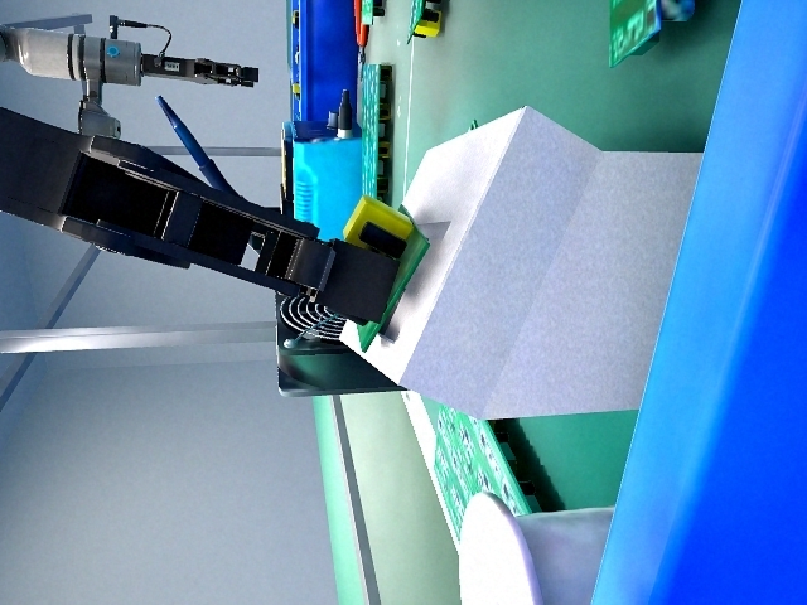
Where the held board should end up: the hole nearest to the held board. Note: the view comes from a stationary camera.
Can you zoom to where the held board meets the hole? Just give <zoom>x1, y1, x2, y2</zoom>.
<zoom>260, 110, 530, 380</zoom>
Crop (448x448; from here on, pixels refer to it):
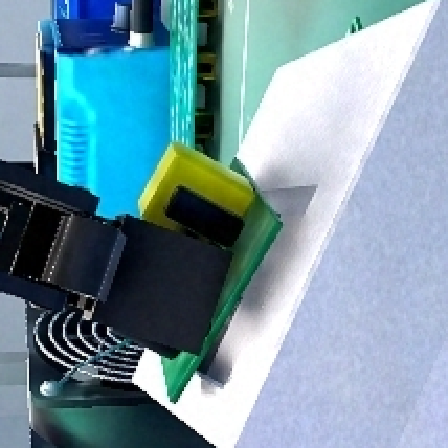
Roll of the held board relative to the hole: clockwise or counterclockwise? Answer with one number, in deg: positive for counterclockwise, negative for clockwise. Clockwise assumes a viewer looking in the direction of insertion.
-17
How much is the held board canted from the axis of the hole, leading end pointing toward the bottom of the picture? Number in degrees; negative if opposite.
1
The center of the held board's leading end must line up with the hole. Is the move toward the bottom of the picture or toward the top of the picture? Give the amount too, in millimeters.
up, 0.3 mm
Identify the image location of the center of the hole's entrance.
(231, 279)
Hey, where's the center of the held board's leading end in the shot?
(211, 271)
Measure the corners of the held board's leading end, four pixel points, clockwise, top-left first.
(240, 159), (284, 224), (175, 405), (154, 308)
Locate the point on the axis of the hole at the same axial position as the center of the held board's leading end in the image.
(211, 269)
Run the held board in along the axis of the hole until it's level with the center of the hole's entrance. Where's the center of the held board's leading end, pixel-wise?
(230, 281)
